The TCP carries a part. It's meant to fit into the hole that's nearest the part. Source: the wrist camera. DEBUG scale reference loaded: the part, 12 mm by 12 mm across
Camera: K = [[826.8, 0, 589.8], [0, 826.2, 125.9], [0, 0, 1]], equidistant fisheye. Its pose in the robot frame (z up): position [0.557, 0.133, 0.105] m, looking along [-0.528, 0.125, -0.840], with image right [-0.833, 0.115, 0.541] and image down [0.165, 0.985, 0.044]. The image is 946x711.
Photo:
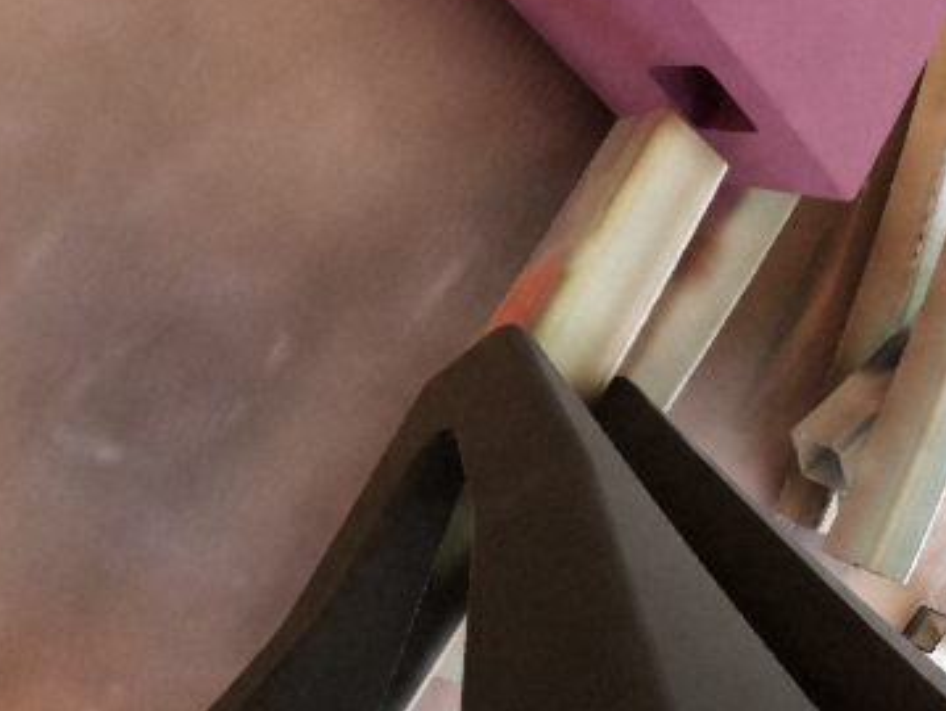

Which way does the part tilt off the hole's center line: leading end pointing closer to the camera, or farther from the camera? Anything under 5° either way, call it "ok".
farther
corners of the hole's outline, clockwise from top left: [641, 66], [705, 65], [761, 133], [697, 128]
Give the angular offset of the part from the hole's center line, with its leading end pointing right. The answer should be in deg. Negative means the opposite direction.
-4
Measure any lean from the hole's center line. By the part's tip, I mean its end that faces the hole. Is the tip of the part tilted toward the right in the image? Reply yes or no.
no
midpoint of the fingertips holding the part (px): [531, 384]
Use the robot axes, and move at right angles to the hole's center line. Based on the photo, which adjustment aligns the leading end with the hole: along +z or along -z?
+z
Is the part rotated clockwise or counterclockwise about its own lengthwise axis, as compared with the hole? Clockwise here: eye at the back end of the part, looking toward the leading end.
counterclockwise
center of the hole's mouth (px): [701, 99]
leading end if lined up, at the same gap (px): [675, 137]
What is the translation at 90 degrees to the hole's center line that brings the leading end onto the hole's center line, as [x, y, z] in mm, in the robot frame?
[1.0, -1.2, 2.2]
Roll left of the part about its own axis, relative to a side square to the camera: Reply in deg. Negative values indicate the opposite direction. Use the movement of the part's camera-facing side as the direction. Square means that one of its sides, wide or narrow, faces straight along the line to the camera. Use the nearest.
-28
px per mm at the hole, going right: 7.8
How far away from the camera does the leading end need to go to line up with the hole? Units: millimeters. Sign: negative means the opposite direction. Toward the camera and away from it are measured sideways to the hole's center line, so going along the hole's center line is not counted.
-2.6
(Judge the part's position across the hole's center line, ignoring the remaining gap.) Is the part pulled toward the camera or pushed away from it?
pushed
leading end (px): [671, 144]
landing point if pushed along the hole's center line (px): [696, 106]
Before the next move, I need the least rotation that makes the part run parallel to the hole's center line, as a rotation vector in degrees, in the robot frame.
[-5, 6, 0]
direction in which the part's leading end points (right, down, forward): [0.49, -0.76, 0.43]
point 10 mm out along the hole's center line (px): [659, 160]
